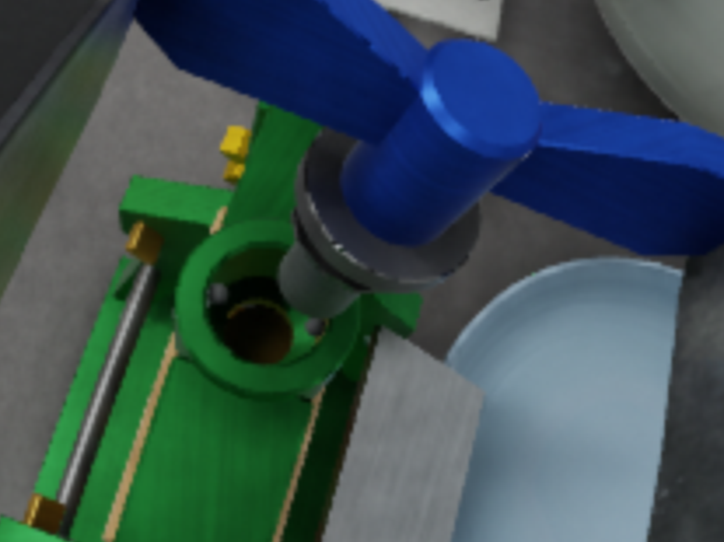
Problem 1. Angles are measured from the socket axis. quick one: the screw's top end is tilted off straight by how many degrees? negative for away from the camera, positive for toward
-8°
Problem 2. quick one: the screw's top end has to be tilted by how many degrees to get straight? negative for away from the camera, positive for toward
+8°
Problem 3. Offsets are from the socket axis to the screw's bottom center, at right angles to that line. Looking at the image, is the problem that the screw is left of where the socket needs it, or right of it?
It's right of it.
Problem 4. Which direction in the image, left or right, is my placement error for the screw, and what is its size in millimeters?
Right, 5 mm
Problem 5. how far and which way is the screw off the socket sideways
5 mm right
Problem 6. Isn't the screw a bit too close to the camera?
No
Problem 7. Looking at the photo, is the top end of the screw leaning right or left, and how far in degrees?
Right, 8°
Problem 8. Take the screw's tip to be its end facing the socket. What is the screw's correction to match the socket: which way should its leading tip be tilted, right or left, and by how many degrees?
Right, 8 degrees
